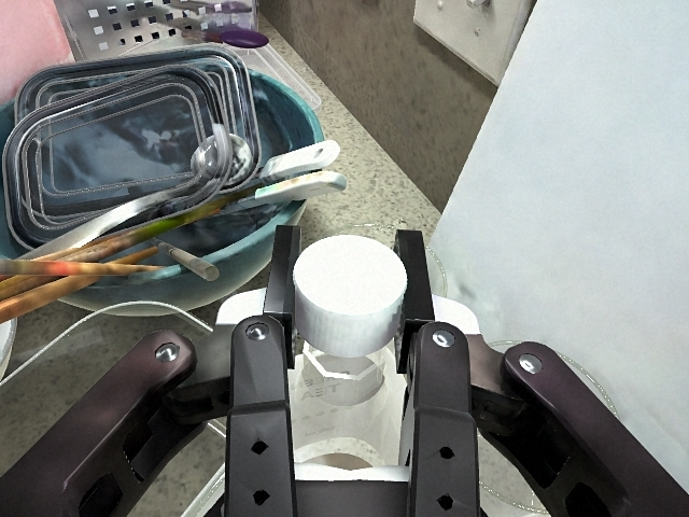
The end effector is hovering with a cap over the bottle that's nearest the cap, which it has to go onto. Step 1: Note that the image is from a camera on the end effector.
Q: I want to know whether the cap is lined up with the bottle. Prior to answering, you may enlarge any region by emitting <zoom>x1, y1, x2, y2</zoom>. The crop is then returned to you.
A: <zoom>250, 200, 450, 400</zoom>
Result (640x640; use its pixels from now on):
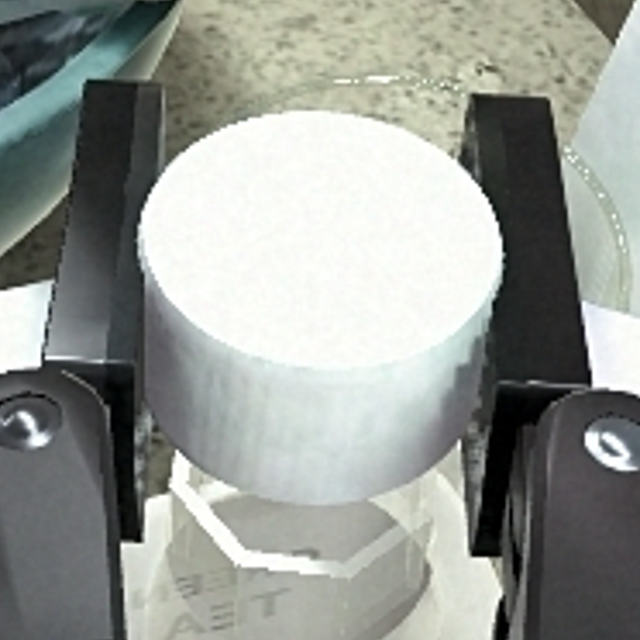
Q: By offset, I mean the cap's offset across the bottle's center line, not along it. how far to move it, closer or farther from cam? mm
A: closer, 5.0 mm
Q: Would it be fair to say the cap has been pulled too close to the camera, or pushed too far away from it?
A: pushed
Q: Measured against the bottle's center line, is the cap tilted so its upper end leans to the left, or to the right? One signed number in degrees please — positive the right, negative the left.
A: 1
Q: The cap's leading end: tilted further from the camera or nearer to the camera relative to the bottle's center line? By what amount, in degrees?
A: Nearer, 5 degrees
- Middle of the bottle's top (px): [307, 454]
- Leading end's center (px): [309, 363]
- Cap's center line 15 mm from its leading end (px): [320, 244]
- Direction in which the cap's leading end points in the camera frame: [-0.06, 0.72, 0.69]
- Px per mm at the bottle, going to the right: 11.1
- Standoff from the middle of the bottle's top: 6.9 mm
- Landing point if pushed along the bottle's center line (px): [305, 407]
